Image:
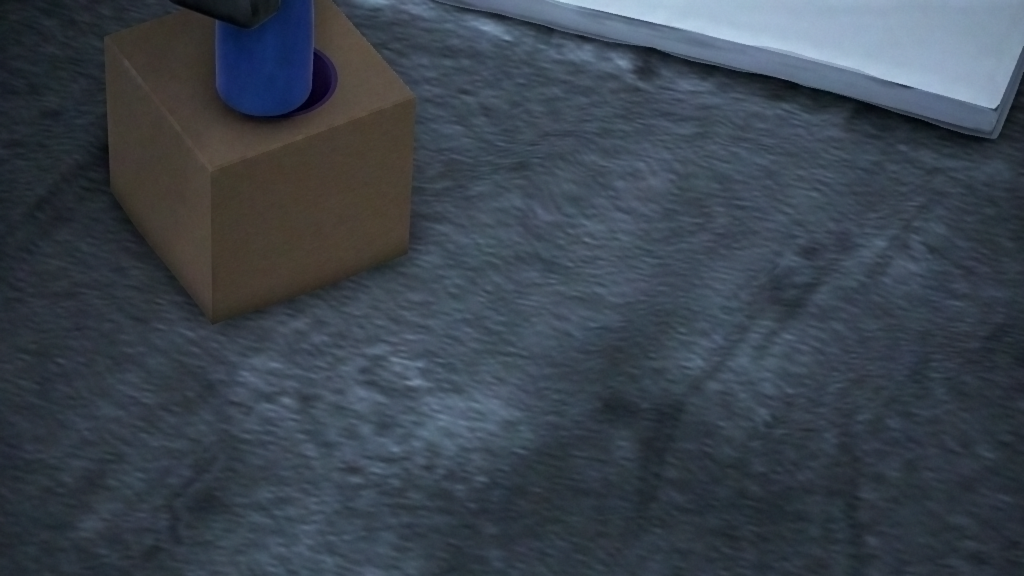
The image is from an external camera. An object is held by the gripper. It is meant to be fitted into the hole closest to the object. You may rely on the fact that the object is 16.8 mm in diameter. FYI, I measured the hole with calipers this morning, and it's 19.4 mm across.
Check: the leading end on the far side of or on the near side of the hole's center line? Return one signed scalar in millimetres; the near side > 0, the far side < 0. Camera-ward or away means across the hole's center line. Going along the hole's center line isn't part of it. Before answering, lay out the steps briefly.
Leading end at (264, 84), hole at (277, 77)
Gap along the axis ≈ 2.5 mm
Pushed straight in, it lands at (264, 95)
Its miss has a component of 17.6 px to the near side
Scale that way ≈ 3.77 px/mm
Offset = 17.6 / 3.77 = 4.7 mm
=> 4.7
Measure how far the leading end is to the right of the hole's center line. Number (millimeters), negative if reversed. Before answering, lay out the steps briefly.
Leading end at (264, 84), hole at (277, 77)
Gap along the axis ≈ 2.5 mm
Pushed straight in, it lands at (264, 95)
Its miss has a component of 13.0 px left
Scale that way ≈ 5.72 px/mm
Offset = 13.0 / 5.72 = 2.3 mm
=> -2.3
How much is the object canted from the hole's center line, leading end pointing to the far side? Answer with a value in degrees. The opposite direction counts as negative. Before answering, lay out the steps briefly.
Leading end at (264, 84)
10 mm back along its center line: (264, 41)
If it were straight, that would be at (264, 40)
The difference has a component of 0.5 px to the near side
At about 3.78 px/mm, that's 0.5 / 3.78 = 0.1 mm
Its rear end leans asin(0.1 / 10) = 1° that way, so its leading end points to the far side
=> 1
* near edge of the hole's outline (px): (277, 114)
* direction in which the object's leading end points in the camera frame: [-0.07, 0.70, 0.71]
